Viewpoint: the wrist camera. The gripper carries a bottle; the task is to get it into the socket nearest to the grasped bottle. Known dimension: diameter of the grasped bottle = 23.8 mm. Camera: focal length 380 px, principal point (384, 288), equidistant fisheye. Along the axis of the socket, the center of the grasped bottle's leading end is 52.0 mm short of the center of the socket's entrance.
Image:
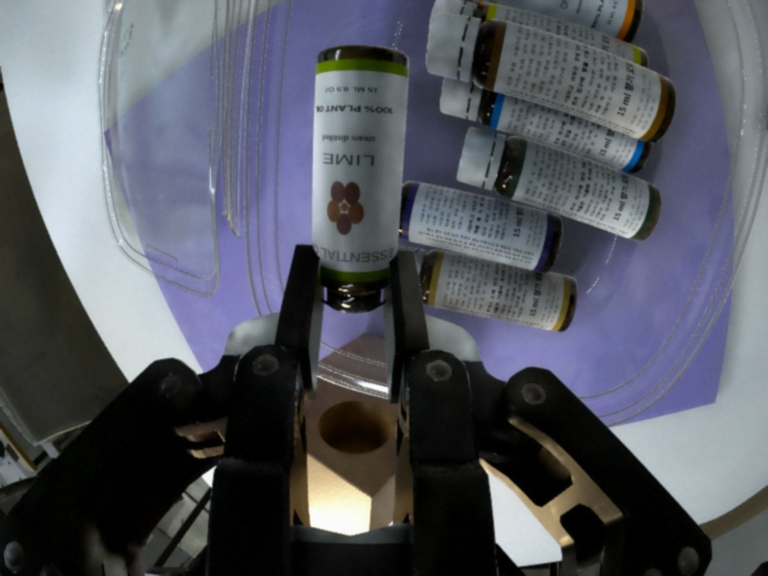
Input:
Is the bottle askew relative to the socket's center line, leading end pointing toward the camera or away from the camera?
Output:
Toward

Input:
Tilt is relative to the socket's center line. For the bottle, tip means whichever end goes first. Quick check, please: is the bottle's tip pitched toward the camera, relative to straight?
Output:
Yes

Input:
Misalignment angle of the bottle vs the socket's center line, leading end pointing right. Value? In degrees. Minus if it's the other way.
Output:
+0.4

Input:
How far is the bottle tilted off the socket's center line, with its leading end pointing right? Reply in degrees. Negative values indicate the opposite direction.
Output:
+0.4

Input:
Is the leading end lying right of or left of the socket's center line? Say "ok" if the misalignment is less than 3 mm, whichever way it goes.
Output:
ok

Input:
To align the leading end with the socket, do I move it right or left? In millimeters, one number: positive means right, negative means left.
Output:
+2

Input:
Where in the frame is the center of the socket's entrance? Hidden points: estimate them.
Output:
(355, 425)

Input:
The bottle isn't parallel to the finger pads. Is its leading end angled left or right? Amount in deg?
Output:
Right, 0.3 degrees

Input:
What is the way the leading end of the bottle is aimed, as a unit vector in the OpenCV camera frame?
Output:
[-0.05, 0.91, 0.40]

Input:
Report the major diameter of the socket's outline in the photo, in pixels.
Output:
74 px

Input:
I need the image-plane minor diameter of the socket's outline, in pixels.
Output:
52 px

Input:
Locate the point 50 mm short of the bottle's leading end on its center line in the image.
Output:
(359, 126)

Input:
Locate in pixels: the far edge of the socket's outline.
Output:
(355, 401)

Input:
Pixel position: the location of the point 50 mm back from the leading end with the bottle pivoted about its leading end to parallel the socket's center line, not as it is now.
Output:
(361, 126)

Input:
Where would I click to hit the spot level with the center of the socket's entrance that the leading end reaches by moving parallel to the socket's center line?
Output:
(350, 424)

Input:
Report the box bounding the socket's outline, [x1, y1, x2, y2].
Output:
[318, 401, 391, 453]

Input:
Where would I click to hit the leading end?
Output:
(353, 301)

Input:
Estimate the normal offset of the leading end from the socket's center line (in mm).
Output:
2 mm
